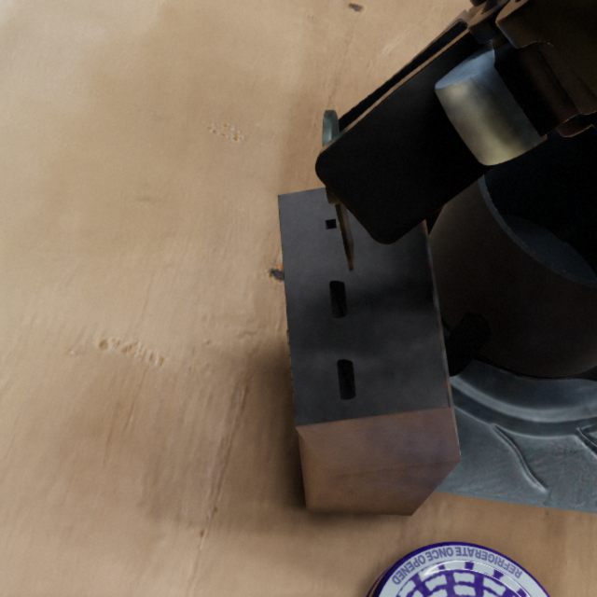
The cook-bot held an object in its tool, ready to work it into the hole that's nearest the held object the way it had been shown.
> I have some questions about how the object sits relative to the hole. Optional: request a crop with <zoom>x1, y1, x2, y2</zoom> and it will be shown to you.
<zoom>260, 200, 430, 370</zoom>
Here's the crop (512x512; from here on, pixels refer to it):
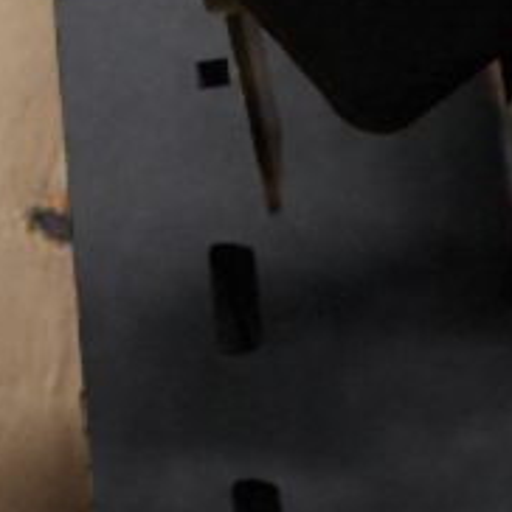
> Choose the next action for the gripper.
Swing the object's rear end 3.8° to the left, pivoting on its leading end. Turn it 5.5° anticlockwise, as seen from its rear end. Move the object 7 mm to the left. Then guide it straight in.
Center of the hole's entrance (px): (235, 297)
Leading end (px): (275, 174)
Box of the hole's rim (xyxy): [208, 242, 263, 356]
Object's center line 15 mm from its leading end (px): (259, 85)
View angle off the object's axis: 26.6°
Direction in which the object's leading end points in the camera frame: [0.13, 0.40, 0.91]
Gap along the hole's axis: 20 mm
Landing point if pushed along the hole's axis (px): (310, 274)
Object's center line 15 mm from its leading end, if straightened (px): (245, 88)
